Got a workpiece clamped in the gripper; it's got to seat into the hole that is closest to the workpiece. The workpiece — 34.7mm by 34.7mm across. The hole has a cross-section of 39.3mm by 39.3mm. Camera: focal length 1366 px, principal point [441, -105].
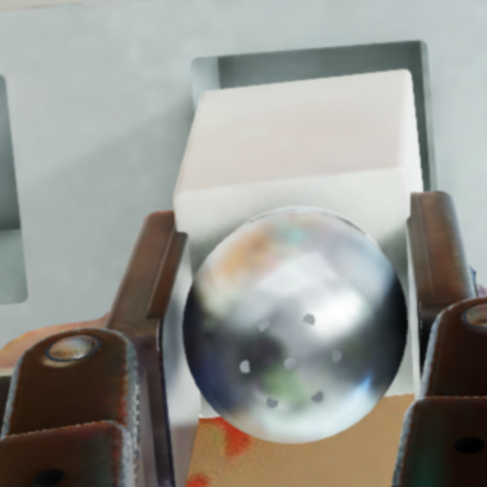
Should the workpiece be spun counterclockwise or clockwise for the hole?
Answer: Clockwise
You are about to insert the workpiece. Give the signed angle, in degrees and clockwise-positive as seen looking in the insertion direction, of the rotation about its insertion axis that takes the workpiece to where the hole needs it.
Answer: +2°
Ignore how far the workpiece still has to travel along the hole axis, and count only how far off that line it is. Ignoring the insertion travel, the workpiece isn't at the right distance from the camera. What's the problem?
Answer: It's too far from the camera.
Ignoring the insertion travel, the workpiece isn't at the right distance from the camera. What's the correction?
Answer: Bring it closer to the camera.
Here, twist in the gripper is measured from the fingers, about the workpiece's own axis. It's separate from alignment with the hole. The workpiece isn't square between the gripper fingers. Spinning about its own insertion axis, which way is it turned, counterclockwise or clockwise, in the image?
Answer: counterclockwise
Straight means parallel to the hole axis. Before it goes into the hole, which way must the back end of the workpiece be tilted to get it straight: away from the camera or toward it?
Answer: The back end must be tilted 4° away from the camera.
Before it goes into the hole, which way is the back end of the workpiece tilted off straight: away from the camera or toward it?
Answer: The back end is tilted 4° toward the camera.
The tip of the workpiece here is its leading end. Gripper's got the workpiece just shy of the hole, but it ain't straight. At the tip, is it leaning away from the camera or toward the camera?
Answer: Away
